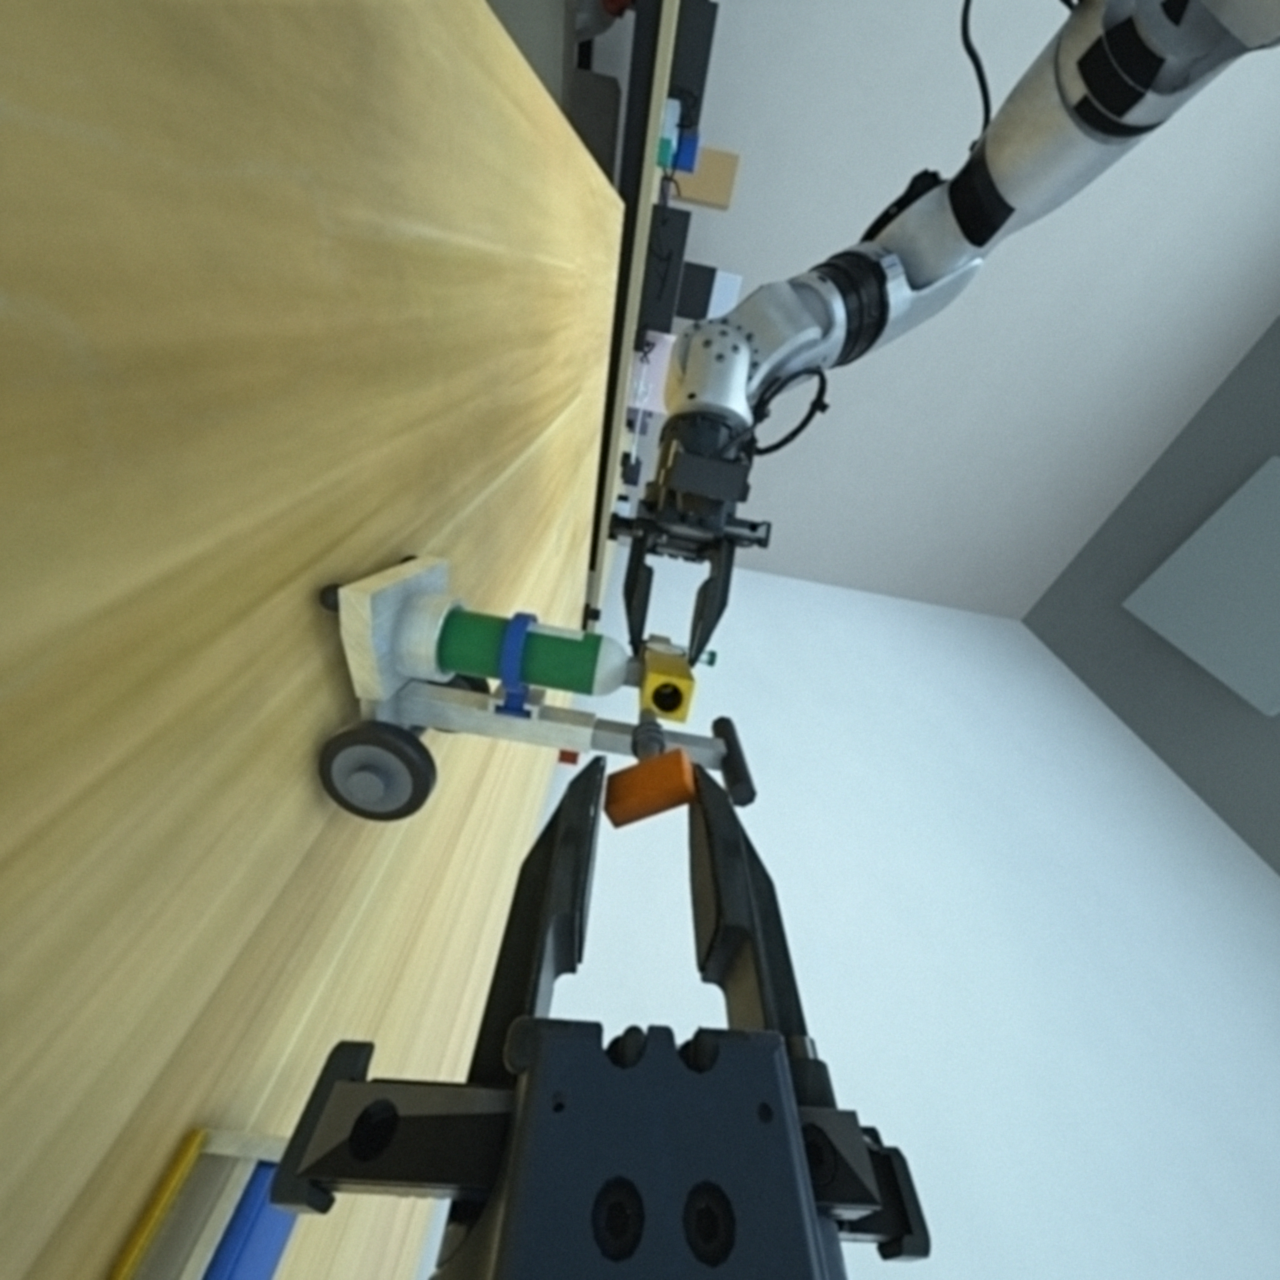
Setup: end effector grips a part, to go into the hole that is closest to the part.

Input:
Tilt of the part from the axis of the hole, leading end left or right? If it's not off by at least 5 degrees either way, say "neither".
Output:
neither
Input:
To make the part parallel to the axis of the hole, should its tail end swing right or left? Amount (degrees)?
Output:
1.0 degrees right
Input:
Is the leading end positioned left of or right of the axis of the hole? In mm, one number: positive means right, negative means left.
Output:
-8.3
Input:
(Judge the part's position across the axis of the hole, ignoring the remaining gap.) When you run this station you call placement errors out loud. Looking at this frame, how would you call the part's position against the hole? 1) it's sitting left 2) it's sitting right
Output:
1
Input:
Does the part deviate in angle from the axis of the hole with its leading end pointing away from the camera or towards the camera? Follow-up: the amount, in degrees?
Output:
10.8 degrees towards
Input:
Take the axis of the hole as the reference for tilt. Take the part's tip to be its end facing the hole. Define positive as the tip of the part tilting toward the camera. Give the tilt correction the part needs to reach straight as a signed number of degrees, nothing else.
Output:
-10.8
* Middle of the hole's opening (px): (667, 698)
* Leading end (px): (647, 709)
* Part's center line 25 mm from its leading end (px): (648, 748)
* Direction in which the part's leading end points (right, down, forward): [0.01, -0.38, 0.93]
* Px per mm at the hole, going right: 2.4
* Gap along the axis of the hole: 13.5 mm
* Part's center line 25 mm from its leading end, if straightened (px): (648, 736)
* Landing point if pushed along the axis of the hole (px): (647, 698)
